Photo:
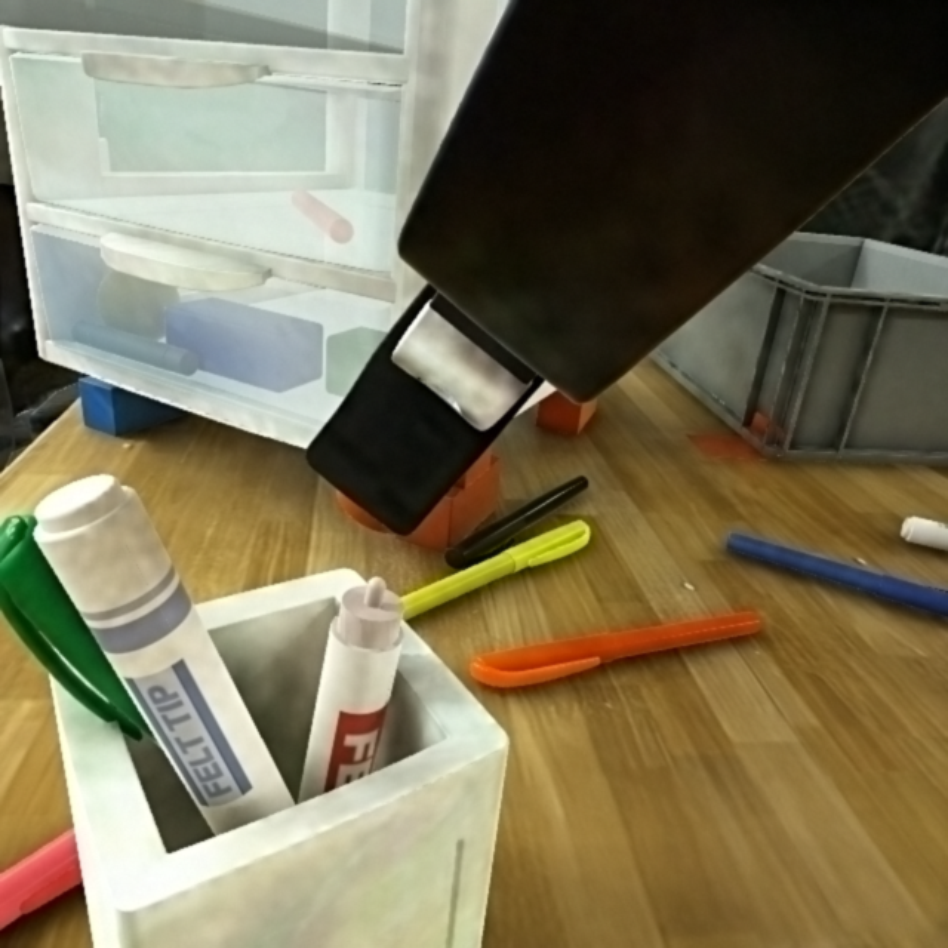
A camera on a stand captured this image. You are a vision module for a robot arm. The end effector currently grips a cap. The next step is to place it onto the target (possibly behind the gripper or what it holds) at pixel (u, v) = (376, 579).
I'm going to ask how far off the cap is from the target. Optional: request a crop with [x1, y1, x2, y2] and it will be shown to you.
[310, 430, 490, 610]
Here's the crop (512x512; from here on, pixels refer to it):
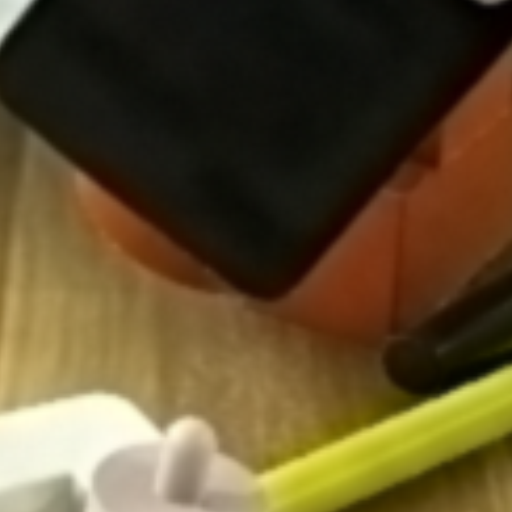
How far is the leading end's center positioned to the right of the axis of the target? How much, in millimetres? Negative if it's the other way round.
-0.3
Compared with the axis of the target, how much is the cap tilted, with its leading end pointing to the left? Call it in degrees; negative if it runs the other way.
+20
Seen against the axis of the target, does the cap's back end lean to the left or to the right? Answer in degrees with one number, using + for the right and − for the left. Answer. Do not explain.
+20
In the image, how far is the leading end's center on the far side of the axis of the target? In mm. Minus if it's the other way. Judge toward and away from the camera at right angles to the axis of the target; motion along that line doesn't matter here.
-0.2
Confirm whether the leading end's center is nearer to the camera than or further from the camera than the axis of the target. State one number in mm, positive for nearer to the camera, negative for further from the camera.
+0.2
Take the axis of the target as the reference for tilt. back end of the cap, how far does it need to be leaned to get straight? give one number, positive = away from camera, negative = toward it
+9°
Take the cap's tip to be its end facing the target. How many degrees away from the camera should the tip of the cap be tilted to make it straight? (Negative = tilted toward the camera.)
-9°
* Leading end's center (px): (194, 215)
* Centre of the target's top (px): (189, 424)
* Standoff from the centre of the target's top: 15.8 mm
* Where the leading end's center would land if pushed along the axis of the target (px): (185, 426)
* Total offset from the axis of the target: 0.4 mm
